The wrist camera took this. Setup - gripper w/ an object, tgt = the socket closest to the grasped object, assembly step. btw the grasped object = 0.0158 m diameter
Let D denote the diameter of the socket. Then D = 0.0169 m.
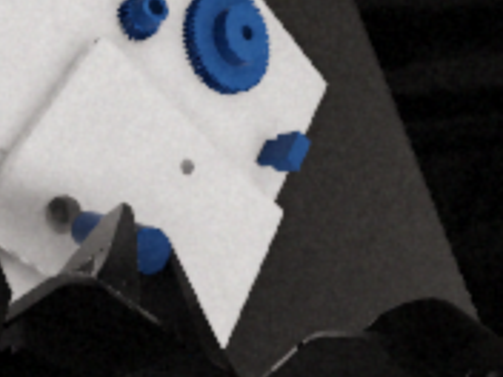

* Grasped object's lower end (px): [88, 229]
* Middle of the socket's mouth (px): [64, 214]
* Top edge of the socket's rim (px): [65, 195]
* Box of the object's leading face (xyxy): [70, 210, 105, 248]
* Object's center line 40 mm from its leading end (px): [136, 246]
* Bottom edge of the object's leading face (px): [86, 248]
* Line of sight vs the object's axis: 26 degrees
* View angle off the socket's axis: 23 degrees
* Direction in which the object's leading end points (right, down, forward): [-0.51, -0.07, 0.86]

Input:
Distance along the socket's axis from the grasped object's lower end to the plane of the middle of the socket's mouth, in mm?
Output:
Can't tell exactly at this size: about 10 to 31 mm. A closer look would help.
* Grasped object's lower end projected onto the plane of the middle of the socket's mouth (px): [74, 228]
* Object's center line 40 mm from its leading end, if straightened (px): [140, 233]
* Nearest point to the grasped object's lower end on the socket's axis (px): [77, 214]

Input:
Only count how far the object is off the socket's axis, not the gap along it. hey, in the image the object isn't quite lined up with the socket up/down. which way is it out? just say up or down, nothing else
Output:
down

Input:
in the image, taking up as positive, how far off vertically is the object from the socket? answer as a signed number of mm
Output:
-6 mm

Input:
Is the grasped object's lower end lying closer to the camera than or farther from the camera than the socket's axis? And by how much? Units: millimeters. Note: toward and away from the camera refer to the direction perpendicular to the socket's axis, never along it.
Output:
Farther, 5 mm

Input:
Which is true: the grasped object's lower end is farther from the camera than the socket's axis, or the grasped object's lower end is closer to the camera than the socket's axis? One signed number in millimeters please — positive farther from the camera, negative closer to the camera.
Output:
5

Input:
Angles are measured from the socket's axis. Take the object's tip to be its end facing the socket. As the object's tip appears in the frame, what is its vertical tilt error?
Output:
Tip tilted up

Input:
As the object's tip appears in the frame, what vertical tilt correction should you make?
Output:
Tip tilted down
